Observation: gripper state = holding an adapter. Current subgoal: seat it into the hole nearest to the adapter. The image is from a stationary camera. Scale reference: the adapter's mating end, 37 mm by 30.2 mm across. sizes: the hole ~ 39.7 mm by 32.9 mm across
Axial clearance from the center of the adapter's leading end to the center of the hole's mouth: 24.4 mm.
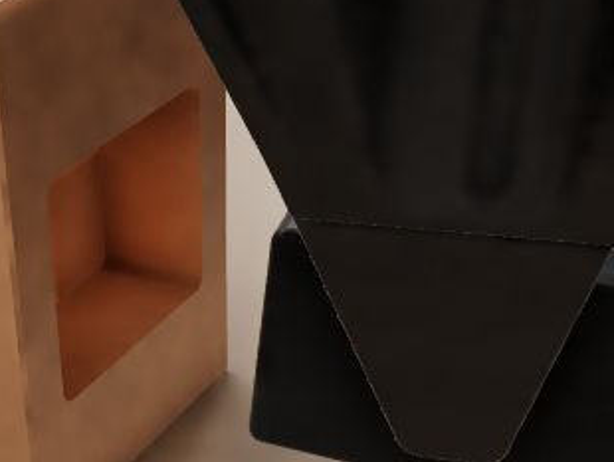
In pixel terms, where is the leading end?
(293, 273)
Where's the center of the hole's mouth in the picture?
(133, 240)
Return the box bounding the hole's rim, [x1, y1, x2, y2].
[44, 81, 202, 407]
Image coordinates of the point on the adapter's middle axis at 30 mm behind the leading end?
(537, 320)
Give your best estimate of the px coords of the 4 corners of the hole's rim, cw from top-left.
(44, 184), (199, 81), (202, 285), (64, 407)
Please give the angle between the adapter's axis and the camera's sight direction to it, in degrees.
81°
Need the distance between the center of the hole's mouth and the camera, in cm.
18.3 cm
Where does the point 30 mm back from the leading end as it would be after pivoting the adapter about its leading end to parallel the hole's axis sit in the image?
(531, 321)
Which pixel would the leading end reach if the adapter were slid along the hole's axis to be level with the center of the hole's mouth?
(132, 241)
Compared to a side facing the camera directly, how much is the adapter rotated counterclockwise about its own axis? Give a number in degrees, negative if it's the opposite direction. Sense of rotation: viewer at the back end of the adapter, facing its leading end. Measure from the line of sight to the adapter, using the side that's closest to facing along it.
29
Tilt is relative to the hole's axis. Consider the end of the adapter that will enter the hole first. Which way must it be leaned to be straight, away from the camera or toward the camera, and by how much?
Away from the camera, 12°
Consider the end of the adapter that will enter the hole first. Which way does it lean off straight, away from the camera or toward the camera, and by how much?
Toward the camera, 12°
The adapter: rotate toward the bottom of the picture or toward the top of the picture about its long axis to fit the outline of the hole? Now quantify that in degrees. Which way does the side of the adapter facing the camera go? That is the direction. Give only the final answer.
0°
